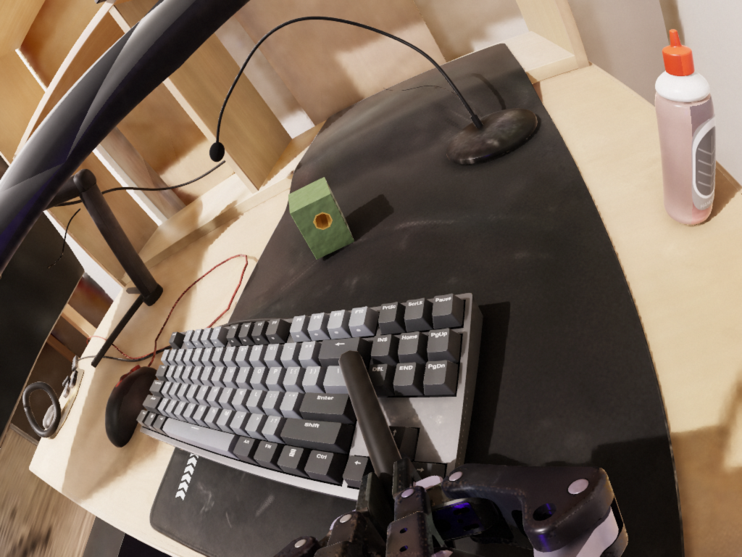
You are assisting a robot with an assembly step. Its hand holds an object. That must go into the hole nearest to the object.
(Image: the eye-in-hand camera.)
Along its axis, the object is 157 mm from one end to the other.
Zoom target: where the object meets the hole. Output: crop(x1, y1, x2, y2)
crop(170, 150, 520, 500)
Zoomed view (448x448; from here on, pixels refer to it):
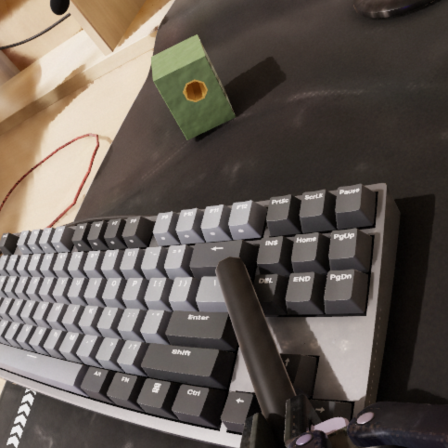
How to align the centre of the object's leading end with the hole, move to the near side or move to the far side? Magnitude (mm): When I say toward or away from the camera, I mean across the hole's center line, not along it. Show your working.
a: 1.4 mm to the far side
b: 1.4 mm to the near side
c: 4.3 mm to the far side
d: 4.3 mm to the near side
Leading end at (229, 265), hole at (195, 91)
Gap along the axis ≈ 185.6 mm
Pushed straight in, it lands at (187, 98)
Its miss has a component of 4.9 px to the far side
Scale that way ≈ 1.13 px/mm
Offset = 4.9 / 1.13 = 4.3 mm
Answer: d
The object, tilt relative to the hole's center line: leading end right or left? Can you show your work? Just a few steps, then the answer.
Leading end at (229, 265)
50 mm back along its center line: (258, 347)
If it were straight, that would be at (251, 349)
The difference has a component of 6.9 px right
At about 2.4 px/mm, that's 6.9 / 2.4 = 2.9 mm
Its rear end leans asin(2.9 / 50) = 3° that way, so its leading end points left
Answer: Left
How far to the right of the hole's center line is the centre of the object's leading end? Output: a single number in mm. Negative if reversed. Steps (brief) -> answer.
Leading end at (229, 265), hole at (195, 91)
Gap along the axis ≈ 185.6 mm
Pushed straight in, it lands at (187, 98)
Its miss has a component of 9.1 px left
Scale that way ≈ 1.26 px/mm
Offset = 9.1 / 1.26 = 7.2 mm
Answer: -7.2
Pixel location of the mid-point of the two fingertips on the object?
(287, 427)
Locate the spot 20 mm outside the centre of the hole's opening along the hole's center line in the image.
(198, 102)
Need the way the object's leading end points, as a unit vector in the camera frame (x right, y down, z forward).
[-0.28, -0.54, 0.79]
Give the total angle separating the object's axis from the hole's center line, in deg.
3
